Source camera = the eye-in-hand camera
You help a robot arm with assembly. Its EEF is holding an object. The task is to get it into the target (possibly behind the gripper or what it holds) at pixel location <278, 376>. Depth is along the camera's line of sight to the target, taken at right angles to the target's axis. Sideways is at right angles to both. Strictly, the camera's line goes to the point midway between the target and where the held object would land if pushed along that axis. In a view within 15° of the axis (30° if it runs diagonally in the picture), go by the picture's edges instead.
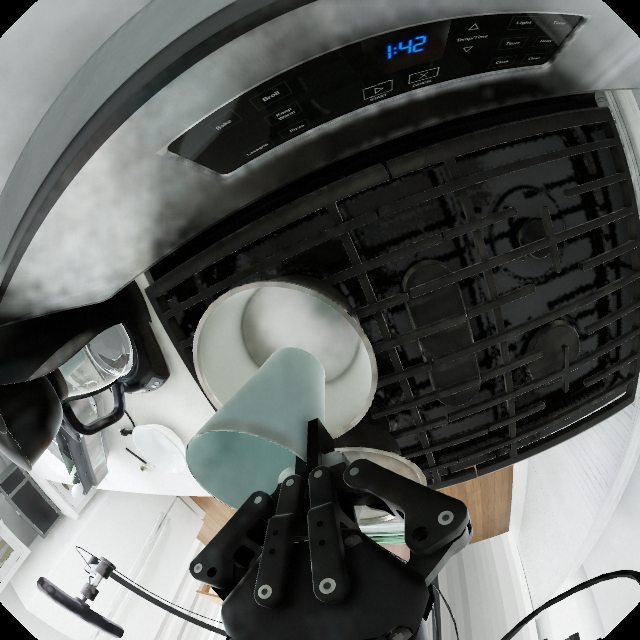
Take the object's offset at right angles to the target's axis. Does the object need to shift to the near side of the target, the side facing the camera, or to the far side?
far
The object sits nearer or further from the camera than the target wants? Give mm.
Nearer, 15 mm.
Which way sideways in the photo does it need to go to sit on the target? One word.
left
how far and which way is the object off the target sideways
13 mm right
